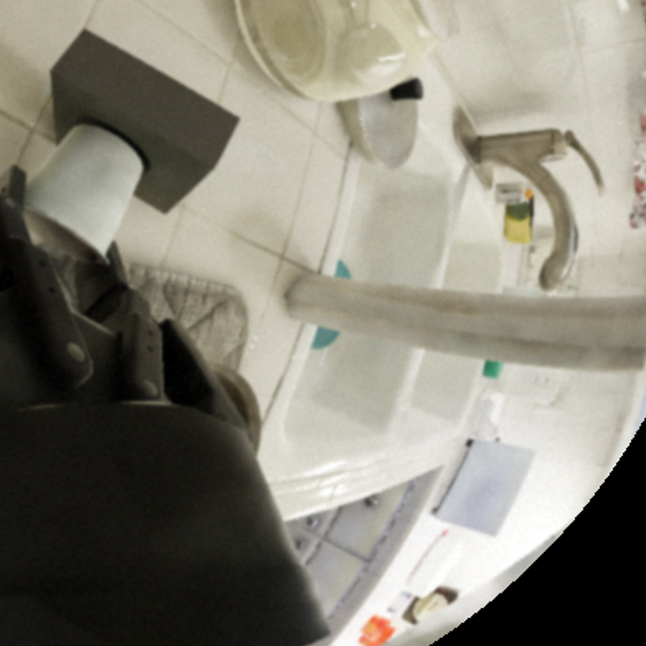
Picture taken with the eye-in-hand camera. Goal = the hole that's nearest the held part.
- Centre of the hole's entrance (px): (110, 145)
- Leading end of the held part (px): (107, 149)
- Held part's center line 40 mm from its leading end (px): (60, 225)
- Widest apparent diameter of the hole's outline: 92 px
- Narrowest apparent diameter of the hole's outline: 30 px
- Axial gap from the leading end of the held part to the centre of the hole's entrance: 2.7 mm
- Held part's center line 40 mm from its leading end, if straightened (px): (56, 224)
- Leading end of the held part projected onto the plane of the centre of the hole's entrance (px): (110, 145)

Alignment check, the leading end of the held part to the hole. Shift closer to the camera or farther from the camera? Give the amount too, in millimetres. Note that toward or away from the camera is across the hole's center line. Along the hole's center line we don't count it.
Can't tell exactly from this view: somewhere between 2.0 mm closer and 8.0 mm farther. I'd look again from closer, or from another side.

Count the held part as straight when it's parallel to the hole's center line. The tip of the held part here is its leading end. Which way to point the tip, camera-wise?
Toward the camera.
